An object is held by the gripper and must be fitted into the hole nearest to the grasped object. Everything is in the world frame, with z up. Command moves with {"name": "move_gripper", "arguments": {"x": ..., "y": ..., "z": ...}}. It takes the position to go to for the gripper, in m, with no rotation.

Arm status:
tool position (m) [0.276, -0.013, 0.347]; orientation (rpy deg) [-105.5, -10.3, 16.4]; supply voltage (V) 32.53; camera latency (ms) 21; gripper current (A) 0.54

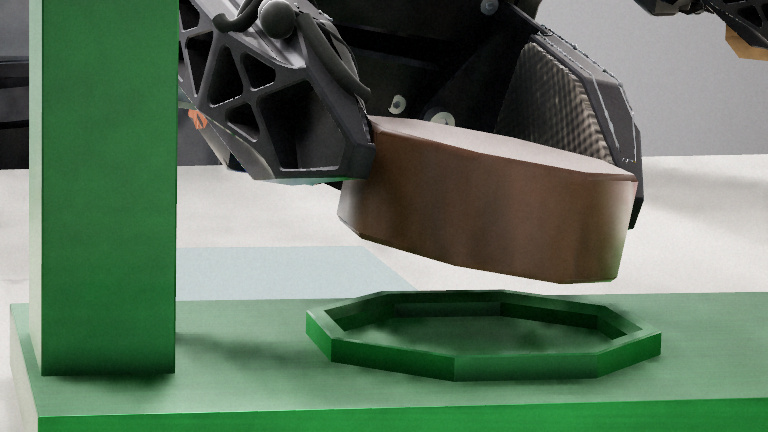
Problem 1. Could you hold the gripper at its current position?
{"name": "move_gripper", "arguments": {"x": 0.276, "y": -0.013, "z": 0.347}}
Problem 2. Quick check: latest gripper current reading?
0.54 A
